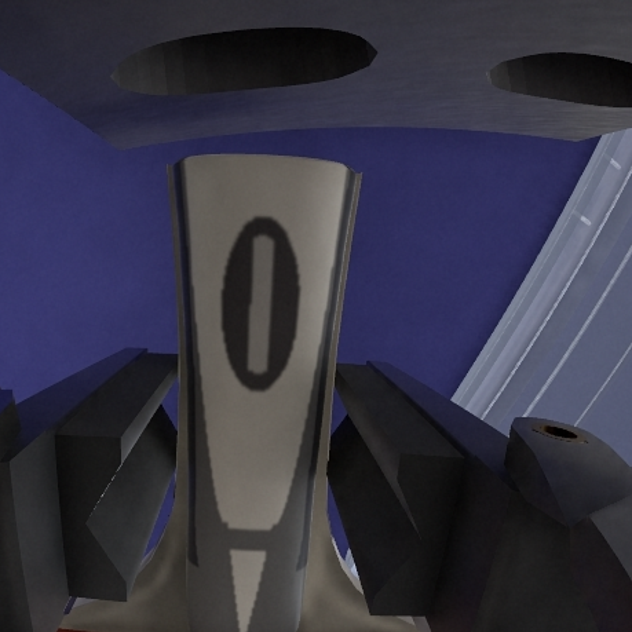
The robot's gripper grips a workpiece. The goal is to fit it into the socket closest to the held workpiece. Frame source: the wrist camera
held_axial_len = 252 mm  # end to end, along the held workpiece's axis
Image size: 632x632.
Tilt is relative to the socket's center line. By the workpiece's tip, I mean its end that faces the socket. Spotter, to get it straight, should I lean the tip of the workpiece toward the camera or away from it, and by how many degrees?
Toward the camera, 2°
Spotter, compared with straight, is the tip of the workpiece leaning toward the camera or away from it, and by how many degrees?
Away from the camera, 2°
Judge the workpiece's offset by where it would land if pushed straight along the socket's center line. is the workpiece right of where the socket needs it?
yes
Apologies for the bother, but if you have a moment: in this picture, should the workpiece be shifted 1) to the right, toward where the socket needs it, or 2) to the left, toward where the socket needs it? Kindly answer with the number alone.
2
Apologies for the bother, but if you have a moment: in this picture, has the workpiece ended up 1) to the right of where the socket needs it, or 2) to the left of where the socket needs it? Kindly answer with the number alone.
1
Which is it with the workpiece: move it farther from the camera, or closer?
Move it closer to the camera, 19.8 mm.
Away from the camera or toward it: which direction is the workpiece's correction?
Toward the camera.
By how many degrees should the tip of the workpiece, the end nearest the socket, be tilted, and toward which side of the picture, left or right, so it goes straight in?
8° to the left
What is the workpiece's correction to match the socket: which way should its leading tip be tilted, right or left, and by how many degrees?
Left, 8 degrees
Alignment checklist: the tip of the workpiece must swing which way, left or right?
left
